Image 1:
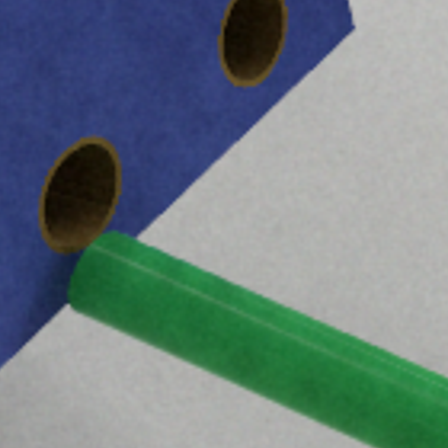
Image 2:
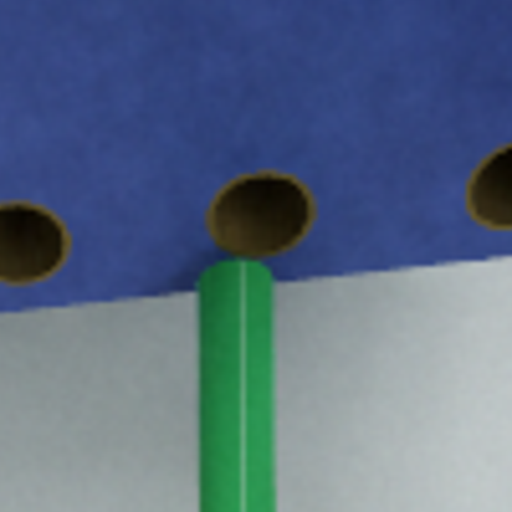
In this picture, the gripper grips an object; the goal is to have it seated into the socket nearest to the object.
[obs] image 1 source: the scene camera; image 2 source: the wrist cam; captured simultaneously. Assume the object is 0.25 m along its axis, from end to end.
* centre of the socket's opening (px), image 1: [80, 195]
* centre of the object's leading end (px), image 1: [98, 272]
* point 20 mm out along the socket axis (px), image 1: [259, 242]
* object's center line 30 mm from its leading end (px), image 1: [373, 400]
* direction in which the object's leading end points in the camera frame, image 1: [-0.71, -0.34, 0.61]
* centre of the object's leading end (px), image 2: [235, 284]
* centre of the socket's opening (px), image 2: [260, 215]
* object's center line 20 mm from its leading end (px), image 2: [233, 450]
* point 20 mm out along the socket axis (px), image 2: [264, 360]
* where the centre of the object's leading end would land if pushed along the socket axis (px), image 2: [234, 267]
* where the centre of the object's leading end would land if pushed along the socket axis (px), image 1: [76, 266]

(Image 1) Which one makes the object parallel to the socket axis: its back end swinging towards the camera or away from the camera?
towards

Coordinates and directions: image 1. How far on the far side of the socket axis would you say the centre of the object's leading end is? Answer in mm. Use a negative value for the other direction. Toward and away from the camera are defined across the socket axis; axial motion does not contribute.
2.2

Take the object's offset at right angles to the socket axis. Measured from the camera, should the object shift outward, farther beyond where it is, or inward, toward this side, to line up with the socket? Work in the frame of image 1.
Inward

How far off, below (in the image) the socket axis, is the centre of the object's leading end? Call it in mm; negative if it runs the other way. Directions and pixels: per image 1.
6.3

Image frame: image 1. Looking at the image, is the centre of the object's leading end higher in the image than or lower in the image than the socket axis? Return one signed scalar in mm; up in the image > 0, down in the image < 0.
-6.3

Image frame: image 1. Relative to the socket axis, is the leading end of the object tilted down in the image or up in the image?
up

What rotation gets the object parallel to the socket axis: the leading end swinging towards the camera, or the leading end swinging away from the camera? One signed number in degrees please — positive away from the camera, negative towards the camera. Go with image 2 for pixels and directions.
10.6
